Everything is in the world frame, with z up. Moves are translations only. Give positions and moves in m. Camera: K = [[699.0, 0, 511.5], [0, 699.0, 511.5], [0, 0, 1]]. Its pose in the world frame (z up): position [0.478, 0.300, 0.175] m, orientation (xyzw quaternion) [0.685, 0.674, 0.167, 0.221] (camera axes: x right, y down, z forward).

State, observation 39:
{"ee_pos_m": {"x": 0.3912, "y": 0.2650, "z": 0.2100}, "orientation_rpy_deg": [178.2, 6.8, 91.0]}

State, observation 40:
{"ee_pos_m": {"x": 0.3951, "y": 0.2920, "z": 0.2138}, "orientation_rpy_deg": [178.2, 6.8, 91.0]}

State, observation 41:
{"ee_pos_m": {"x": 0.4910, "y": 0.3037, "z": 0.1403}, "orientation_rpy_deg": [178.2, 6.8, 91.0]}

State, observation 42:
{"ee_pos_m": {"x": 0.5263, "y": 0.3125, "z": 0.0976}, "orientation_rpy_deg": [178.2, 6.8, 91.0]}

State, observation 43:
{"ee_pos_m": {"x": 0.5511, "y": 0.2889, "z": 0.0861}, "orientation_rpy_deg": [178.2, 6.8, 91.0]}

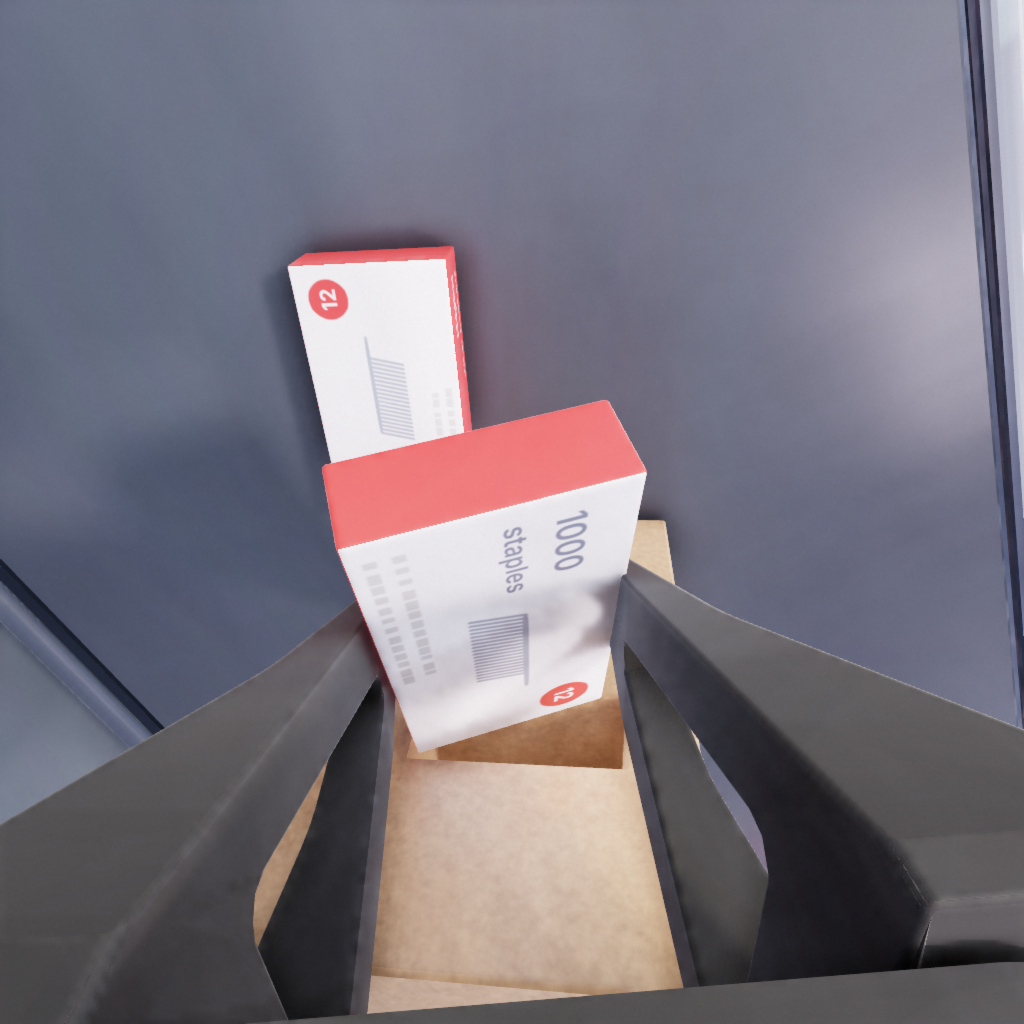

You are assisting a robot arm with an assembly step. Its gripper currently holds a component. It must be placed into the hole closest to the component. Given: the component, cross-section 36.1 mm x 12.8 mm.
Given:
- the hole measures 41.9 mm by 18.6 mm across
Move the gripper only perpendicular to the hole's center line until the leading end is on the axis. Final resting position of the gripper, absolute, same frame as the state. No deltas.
{"x": 0.5511, "y": 0.2920, "z": 0.0869}

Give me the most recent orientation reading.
[178.2, 6.8, 91.0]

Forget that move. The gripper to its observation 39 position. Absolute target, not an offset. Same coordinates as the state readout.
{"x": 0.3912, "y": 0.2650, "z": 0.2100}
